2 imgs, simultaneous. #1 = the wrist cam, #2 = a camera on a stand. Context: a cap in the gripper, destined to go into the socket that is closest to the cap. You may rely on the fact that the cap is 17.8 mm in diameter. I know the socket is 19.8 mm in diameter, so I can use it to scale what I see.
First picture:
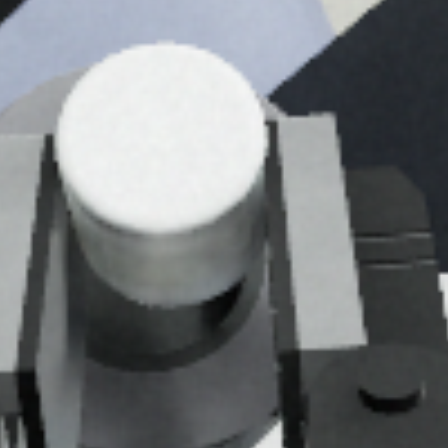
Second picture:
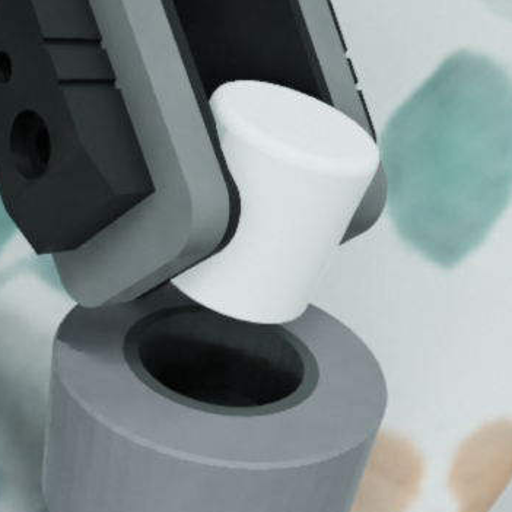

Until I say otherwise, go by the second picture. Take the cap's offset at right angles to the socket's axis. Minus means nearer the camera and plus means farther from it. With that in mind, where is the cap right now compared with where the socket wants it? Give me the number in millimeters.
-1.6 mm
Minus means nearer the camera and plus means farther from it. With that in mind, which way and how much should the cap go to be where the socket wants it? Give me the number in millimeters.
+1.6 mm
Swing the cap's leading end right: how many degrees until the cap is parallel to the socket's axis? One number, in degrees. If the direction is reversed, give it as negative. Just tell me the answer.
11
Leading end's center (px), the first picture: (173, 216)
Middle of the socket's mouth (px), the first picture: (145, 252)
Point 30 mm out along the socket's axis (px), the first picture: (170, 165)
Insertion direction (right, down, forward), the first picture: [-0.14, 0.31, 0.94]
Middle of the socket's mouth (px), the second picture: (221, 356)
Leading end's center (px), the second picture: (230, 276)
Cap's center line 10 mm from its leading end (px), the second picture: (266, 194)
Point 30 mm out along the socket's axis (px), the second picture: (274, 103)
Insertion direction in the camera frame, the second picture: [-0.10, 0.76, 0.64]
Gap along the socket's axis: 11.4 mm
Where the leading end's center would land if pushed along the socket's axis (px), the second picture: (213, 362)
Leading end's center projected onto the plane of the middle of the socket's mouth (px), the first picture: (163, 247)
